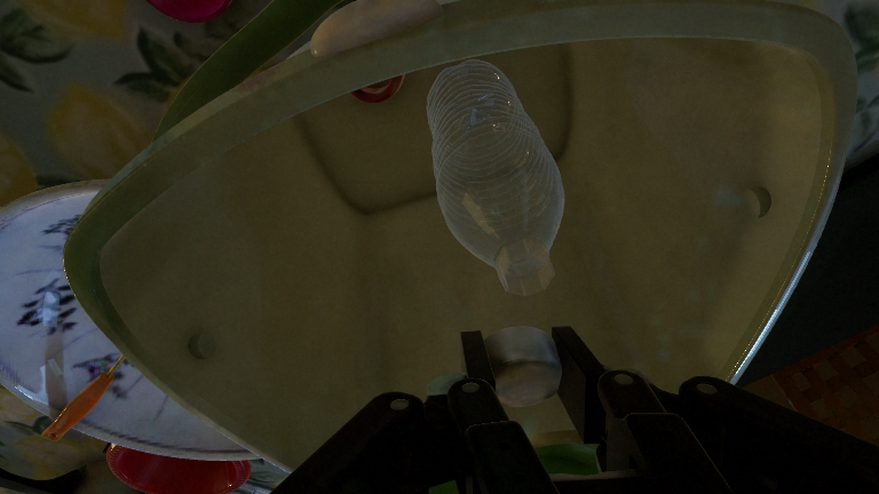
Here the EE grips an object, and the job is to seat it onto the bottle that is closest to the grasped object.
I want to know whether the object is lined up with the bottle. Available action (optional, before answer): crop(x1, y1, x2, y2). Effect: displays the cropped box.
crop(420, 250, 600, 430)
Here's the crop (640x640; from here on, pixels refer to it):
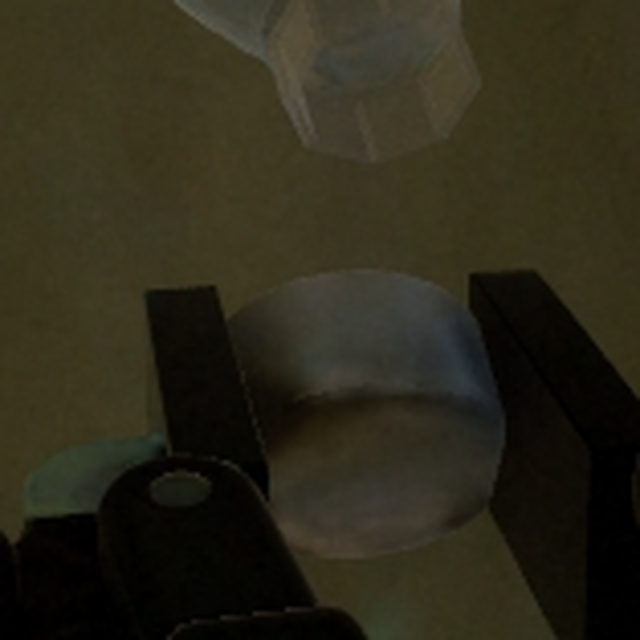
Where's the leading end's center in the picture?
(341, 358)
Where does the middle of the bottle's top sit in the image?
(381, 91)
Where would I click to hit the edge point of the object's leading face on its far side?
(367, 439)
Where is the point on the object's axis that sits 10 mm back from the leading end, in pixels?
(358, 442)
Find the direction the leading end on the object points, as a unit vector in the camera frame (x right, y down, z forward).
[-0.04, -0.63, 0.78]
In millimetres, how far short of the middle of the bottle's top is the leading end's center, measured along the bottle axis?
34 mm
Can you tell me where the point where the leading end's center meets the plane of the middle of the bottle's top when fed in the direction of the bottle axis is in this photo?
(283, 129)
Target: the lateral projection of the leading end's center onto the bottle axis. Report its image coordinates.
(455, 317)
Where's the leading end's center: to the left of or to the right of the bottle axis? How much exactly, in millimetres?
Left, 12 mm
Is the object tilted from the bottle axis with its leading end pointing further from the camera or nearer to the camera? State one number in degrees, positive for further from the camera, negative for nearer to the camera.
-1.2
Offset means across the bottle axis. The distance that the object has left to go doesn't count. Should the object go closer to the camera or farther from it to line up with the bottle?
Closer
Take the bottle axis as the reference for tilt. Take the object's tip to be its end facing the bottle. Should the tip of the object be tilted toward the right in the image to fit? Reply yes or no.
no
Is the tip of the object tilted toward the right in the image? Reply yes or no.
yes
